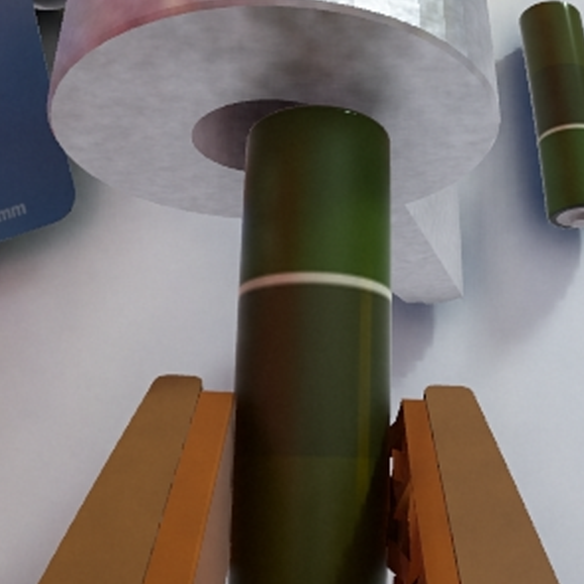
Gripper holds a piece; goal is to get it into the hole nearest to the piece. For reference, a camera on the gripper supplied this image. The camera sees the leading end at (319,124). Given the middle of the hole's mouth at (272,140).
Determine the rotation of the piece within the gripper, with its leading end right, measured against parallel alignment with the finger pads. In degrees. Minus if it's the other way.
-1
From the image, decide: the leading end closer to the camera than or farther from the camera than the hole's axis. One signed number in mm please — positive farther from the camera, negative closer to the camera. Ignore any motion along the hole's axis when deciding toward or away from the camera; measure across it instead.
-5
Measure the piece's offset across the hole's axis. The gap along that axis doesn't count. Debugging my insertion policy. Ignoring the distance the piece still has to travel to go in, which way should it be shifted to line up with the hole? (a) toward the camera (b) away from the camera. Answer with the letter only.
b
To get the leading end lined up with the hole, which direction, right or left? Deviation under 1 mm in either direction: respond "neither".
left
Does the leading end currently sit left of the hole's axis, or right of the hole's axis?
right
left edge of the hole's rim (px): (191,140)
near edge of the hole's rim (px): (271,99)
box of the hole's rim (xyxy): [191, 99, 353, 174]
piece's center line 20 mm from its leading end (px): (314,317)
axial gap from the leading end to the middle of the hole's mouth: 1 mm
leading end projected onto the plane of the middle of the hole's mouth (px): (319,116)
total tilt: 1 deg
